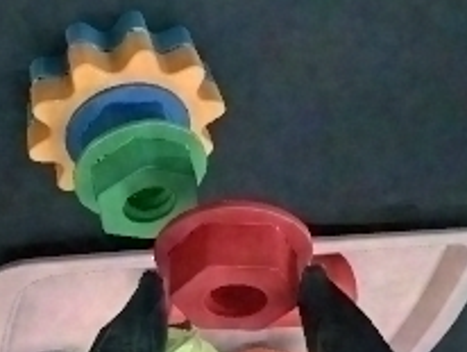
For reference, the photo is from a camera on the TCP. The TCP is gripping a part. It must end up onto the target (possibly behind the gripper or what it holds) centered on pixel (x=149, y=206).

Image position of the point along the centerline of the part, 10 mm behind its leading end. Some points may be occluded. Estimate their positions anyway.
(234,290)

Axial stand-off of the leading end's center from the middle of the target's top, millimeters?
19.8 mm

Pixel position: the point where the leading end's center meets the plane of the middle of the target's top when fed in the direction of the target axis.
(209,181)

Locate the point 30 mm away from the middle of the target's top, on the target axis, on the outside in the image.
(177,317)

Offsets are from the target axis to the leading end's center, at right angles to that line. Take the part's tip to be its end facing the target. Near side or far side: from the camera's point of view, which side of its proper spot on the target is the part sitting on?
Near side

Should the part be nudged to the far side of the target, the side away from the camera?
Yes

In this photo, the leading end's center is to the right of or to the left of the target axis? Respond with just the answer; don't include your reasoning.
right

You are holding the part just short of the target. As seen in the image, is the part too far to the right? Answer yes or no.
Yes

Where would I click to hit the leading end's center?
(232,248)

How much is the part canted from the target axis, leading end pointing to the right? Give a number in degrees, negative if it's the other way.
14

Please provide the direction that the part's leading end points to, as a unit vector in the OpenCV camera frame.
[0.00, -0.66, 0.75]
